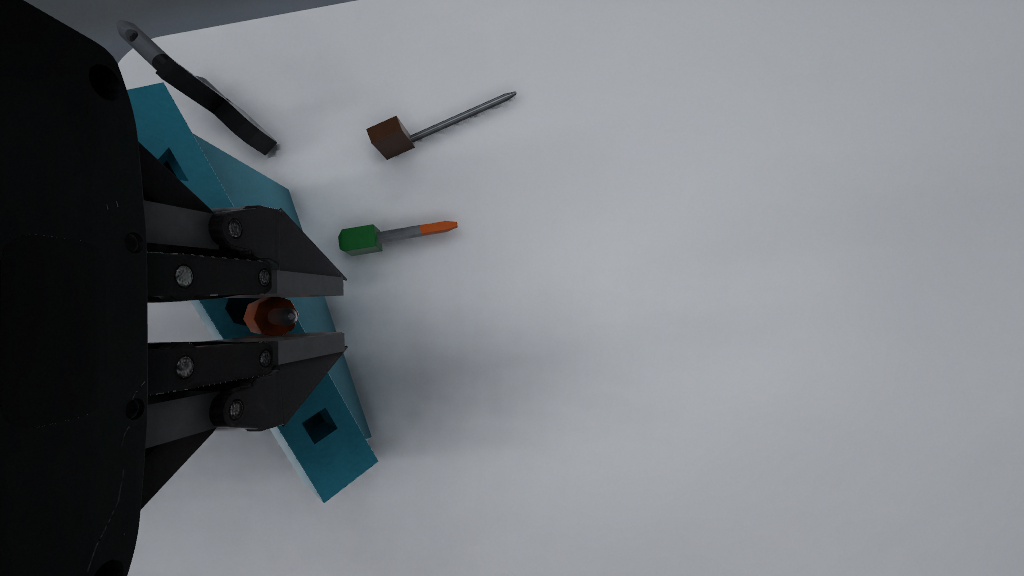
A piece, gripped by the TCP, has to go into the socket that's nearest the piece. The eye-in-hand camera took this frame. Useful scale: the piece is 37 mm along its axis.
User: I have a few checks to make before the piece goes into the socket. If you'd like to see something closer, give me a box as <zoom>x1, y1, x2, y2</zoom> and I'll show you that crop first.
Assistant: <zoom>170, 250, 300, 380</zoom>
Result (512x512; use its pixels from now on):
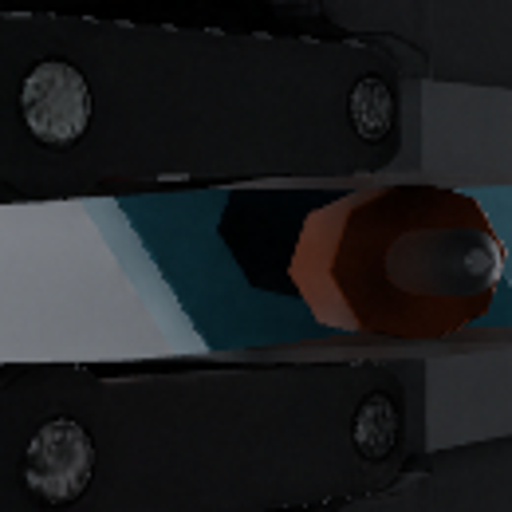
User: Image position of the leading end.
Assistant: [372, 262]
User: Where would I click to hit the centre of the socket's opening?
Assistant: [312, 220]
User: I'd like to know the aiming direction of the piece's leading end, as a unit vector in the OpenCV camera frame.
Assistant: [-0.61, 0.05, 0.79]
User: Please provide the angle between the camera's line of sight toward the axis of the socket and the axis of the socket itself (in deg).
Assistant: 9
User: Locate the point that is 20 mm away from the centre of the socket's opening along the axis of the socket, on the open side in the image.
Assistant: [354, 216]
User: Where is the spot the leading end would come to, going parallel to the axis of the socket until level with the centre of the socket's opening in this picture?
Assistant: [337, 262]
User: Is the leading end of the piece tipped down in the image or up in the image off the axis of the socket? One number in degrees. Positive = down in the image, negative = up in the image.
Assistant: 0
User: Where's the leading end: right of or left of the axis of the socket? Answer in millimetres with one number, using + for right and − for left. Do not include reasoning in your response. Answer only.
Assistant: +2.1
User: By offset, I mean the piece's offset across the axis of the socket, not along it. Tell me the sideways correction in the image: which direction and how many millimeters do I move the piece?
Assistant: Left, 2.1 mm
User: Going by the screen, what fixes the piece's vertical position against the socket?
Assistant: Bring it higher
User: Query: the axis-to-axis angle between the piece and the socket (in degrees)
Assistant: 0
